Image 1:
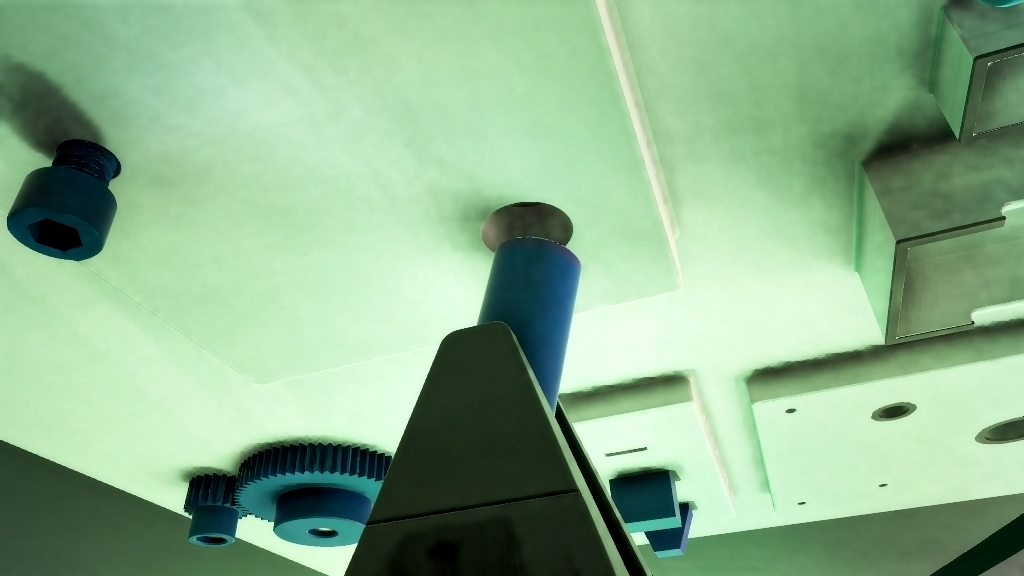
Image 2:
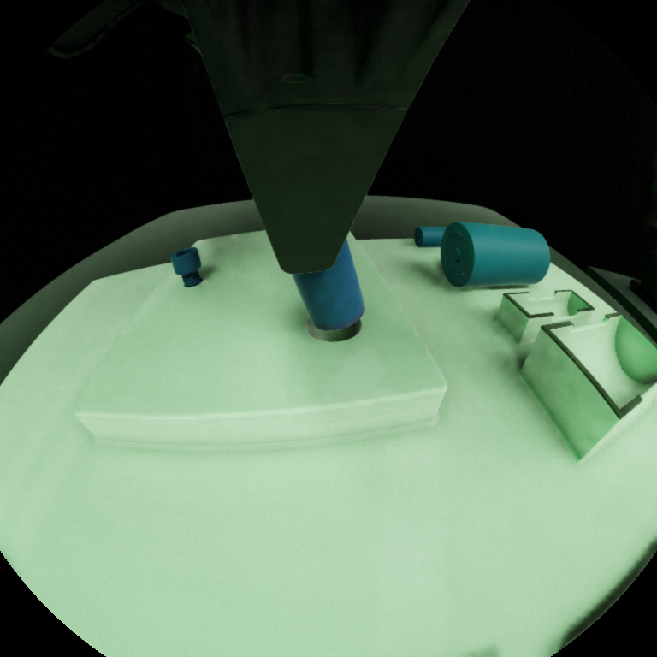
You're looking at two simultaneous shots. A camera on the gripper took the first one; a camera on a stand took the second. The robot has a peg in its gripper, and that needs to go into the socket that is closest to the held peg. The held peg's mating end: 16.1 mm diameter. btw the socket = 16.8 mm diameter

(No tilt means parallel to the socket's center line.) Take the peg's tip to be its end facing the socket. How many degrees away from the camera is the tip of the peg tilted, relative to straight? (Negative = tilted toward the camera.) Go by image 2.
2°

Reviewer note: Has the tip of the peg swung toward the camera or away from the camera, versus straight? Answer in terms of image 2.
The tip has swung 2° away from the camera.

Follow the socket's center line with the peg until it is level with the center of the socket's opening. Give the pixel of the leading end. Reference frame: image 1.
(536, 238)

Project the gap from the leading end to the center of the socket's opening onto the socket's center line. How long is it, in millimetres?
5.2 mm

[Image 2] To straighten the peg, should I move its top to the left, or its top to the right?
Top to the right

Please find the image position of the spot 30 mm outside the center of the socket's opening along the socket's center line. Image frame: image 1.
(535, 377)

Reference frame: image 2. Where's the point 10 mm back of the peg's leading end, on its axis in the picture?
(328, 283)

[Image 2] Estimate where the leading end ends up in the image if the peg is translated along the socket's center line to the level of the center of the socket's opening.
(338, 327)

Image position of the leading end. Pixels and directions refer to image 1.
(538, 260)

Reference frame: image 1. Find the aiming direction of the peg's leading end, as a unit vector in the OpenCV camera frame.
[0.20, -0.85, 0.49]

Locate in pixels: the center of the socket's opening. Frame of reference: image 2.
(333, 323)

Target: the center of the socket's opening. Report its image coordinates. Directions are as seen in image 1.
(527, 232)

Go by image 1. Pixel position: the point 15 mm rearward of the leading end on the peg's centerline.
(522, 333)

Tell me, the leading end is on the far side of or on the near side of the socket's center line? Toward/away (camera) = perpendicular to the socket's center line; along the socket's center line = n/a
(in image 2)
Near side

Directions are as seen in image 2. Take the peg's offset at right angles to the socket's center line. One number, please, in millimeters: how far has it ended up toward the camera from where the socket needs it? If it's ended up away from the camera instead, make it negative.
+2.1 mm

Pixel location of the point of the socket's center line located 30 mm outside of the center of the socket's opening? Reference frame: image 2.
(330, 226)

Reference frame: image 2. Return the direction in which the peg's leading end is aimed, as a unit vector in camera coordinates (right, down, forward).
[0.28, 0.75, 0.60]

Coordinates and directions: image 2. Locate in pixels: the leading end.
(338, 313)

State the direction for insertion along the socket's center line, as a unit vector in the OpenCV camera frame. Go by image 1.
[-0.04, -0.82, 0.58]

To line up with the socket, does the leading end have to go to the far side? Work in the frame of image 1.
No

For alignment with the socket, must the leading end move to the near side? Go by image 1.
Yes
